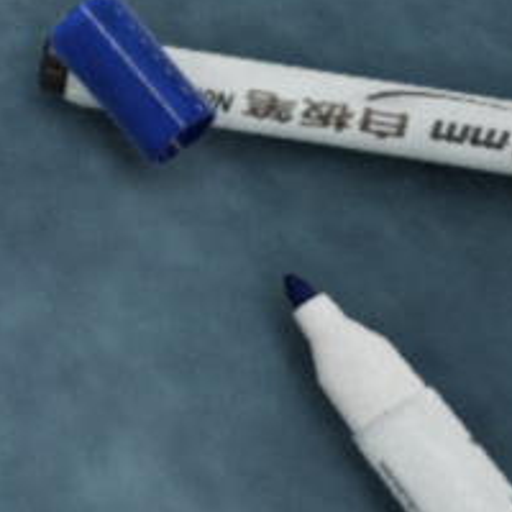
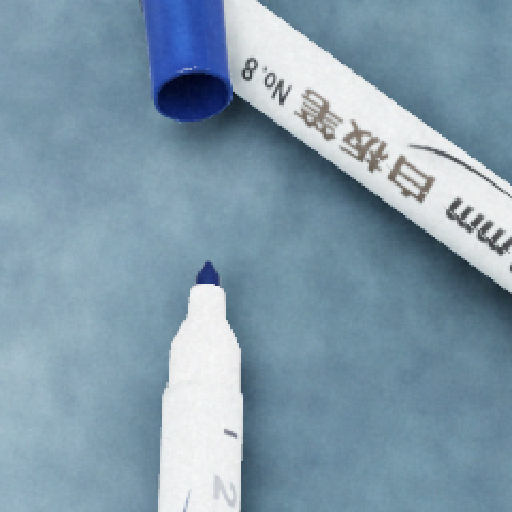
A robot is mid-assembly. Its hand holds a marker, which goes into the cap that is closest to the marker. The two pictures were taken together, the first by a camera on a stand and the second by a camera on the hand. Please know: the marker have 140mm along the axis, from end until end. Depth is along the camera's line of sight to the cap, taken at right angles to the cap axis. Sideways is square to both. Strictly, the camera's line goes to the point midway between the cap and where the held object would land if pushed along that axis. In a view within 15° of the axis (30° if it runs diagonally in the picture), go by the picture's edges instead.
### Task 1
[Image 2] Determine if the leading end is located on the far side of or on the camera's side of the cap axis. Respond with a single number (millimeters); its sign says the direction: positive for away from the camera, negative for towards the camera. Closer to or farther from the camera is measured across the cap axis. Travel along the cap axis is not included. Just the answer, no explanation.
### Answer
3.1

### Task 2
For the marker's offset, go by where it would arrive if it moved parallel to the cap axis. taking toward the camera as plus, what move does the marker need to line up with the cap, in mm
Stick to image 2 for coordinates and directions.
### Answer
+3.1 mm

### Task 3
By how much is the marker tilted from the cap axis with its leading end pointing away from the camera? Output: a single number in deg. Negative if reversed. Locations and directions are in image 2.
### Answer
7.7

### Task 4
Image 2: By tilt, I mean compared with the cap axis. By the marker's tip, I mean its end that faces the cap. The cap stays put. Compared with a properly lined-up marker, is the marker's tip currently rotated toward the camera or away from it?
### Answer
The tip is rotated 7.7° away from the camera.

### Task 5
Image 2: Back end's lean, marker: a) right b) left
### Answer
b

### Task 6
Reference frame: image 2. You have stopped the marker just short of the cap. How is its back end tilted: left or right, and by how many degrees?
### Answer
Left, 7.6°
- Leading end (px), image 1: (286, 275)
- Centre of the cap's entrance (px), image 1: (184, 139)
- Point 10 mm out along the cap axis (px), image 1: (221, 182)
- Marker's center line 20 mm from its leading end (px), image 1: (365, 378)
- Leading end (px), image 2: (208, 263)
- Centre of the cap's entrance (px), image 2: (192, 97)
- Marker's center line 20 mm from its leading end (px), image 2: (204, 365)
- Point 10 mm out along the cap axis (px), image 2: (198, 151)
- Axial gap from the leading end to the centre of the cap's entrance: 29.0 mm
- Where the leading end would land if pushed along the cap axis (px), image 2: (192, 108)
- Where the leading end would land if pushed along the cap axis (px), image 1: (178, 148)
